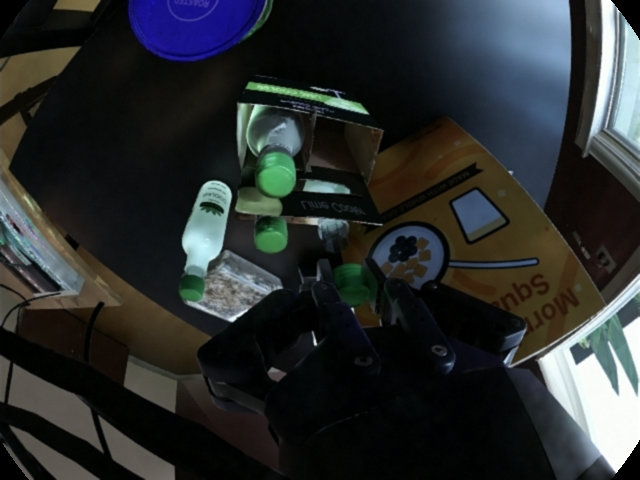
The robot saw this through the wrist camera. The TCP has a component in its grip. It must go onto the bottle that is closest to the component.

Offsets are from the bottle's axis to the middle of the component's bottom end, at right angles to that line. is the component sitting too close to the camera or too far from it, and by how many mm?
too close to the camera, 11 mm

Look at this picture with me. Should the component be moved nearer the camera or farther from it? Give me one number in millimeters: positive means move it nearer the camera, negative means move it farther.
-11 mm

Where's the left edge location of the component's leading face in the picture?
(328, 279)

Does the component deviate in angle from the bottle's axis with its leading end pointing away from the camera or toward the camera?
away

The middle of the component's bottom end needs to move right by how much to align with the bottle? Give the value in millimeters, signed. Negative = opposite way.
-3

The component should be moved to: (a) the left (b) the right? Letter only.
a

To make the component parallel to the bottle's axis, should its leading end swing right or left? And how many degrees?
1° left

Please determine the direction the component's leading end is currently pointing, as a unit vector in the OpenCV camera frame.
[-0.08, -0.67, 0.74]

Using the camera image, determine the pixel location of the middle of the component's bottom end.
(347, 275)

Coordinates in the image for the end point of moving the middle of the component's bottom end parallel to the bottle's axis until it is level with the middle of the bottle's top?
(338, 234)

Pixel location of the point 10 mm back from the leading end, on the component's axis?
(349, 288)
